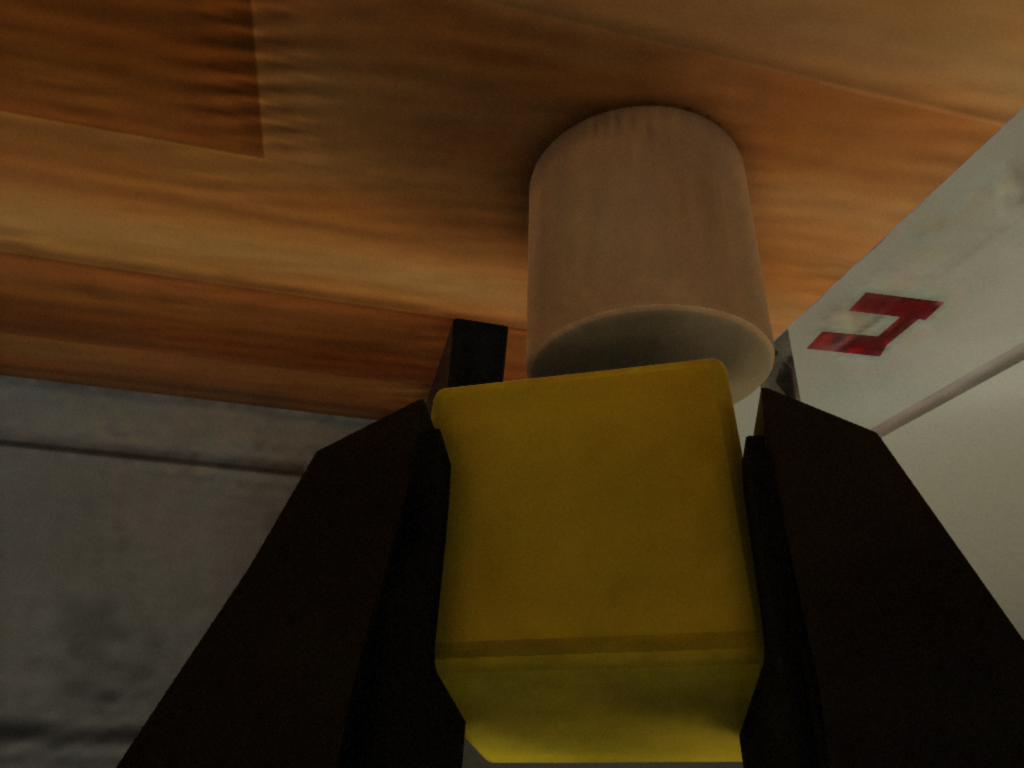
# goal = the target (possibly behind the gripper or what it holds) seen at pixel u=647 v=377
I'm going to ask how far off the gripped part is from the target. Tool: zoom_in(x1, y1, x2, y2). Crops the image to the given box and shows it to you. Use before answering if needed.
zoom_in(240, 158, 850, 768)
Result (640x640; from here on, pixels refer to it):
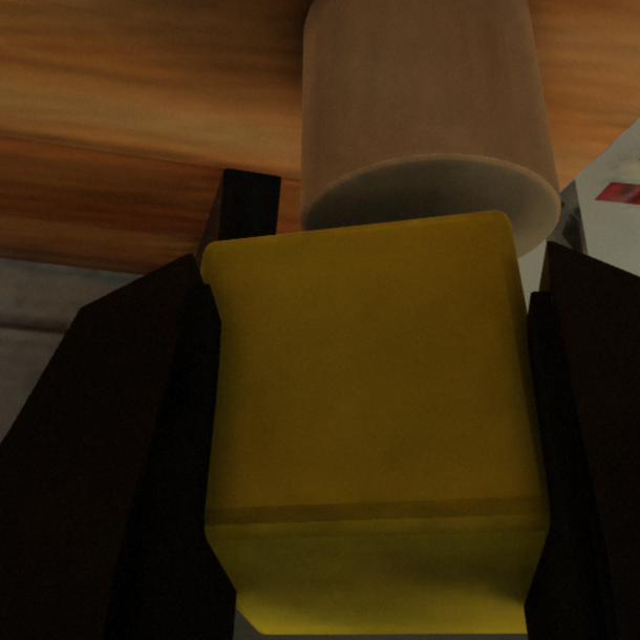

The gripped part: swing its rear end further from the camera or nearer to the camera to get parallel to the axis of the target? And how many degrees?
12 degrees further

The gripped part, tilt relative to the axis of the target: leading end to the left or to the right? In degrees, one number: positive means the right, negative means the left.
0

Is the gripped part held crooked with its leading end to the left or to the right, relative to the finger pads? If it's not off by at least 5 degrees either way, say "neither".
neither

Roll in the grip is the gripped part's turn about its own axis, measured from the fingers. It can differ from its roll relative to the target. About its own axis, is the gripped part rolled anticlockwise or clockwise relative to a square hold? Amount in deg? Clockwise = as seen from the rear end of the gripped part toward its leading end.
5 degrees anticlockwise

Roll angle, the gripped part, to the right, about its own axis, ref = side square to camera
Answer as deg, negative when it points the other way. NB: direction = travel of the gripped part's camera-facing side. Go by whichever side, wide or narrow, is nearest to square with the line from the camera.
-7
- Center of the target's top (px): (427, 229)
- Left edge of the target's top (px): (300, 236)
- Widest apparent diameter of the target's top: 263 px
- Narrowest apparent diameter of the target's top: 123 px
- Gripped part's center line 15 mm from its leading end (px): (374, 439)
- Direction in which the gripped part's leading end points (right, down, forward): [0.05, -0.76, 0.65]
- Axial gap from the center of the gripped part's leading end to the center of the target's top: 9.4 mm
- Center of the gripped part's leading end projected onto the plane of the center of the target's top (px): (368, 233)
